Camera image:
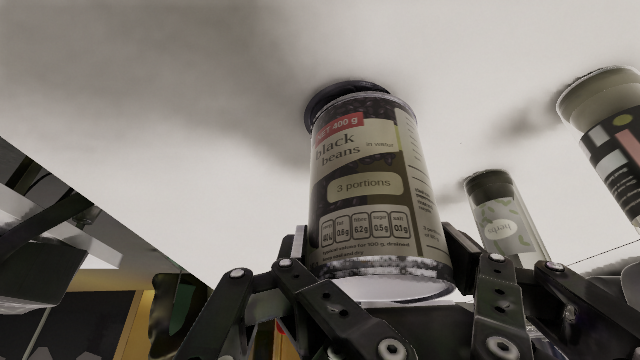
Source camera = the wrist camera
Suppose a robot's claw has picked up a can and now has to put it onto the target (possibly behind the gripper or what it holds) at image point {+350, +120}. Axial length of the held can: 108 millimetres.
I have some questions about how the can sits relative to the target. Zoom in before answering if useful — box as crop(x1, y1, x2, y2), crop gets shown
crop(190, 20, 510, 340)
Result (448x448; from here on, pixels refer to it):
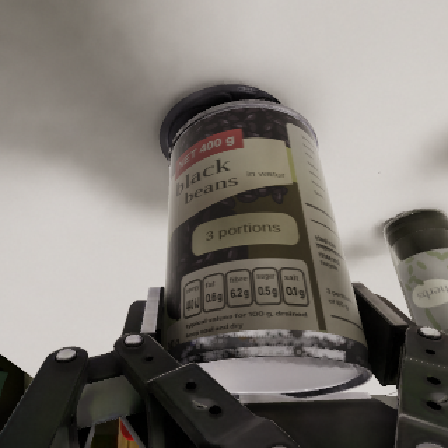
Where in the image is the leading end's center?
(241, 159)
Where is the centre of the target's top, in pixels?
(224, 140)
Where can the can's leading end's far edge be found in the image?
(245, 202)
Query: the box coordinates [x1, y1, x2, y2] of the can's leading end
[169, 99, 317, 202]
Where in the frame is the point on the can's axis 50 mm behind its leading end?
(249, 243)
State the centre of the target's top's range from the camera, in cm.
20.3 cm
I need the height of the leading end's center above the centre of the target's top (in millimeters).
9.3 mm
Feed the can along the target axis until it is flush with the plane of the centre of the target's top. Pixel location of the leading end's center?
(239, 146)
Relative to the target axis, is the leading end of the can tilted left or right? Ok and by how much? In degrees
Right, 1 degree
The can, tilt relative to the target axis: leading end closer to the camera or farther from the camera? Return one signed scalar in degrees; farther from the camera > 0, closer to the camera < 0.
1
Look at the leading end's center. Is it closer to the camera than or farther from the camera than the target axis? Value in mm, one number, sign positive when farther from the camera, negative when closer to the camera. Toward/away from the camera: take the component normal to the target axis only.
5.2
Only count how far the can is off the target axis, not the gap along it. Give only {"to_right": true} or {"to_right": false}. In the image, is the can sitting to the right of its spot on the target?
{"to_right": true}
